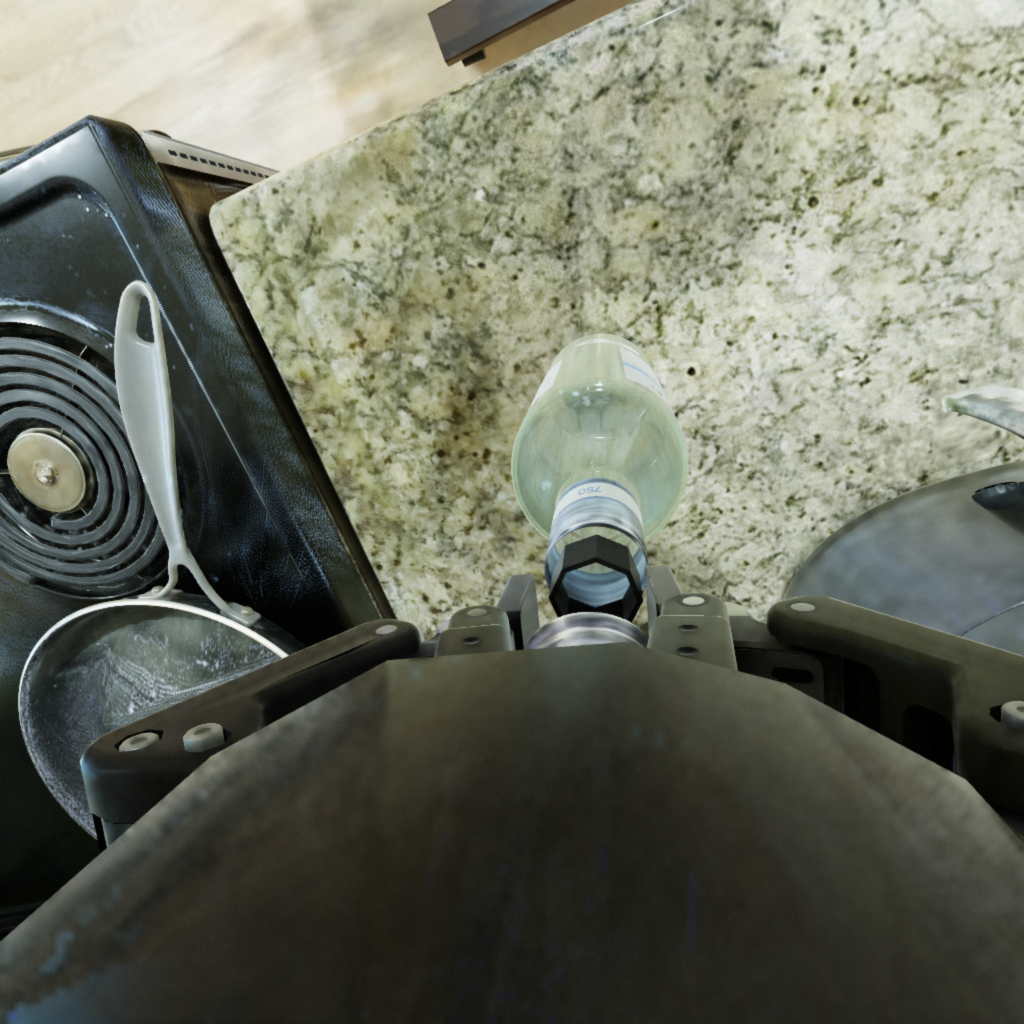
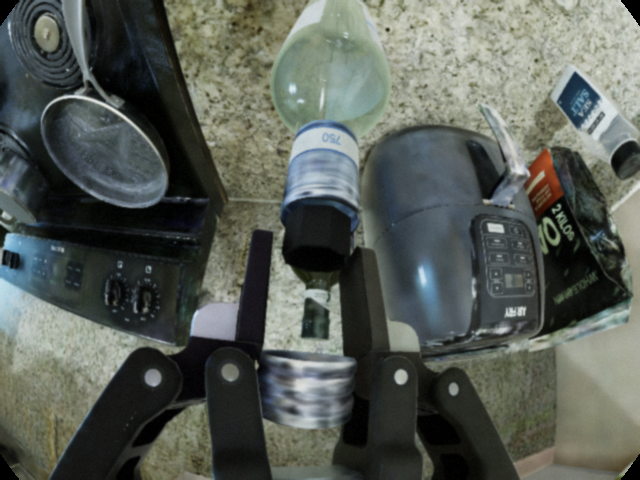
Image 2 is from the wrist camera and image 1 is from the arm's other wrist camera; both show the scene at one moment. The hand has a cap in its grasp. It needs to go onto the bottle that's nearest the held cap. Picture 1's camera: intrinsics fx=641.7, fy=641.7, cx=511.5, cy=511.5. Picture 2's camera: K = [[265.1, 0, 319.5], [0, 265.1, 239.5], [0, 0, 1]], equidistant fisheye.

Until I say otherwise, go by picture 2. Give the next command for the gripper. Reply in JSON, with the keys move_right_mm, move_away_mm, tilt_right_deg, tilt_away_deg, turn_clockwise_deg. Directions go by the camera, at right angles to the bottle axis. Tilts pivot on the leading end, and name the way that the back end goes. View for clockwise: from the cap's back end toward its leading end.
{"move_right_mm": 0.3, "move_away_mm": 1.9, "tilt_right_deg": 1, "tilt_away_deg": -8, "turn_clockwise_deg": 0}
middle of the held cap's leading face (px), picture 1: (590, 665)
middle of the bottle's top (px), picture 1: (595, 599)
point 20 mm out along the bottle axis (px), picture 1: (594, 641)
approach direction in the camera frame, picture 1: [0.13, -0.36, 0.92]
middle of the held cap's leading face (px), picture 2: (307, 355)
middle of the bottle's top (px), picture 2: (316, 260)
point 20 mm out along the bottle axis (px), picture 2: (311, 318)
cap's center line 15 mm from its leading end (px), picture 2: (303, 403)
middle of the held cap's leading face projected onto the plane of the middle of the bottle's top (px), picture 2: (315, 257)
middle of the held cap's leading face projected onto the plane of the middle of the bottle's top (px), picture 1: (592, 593)
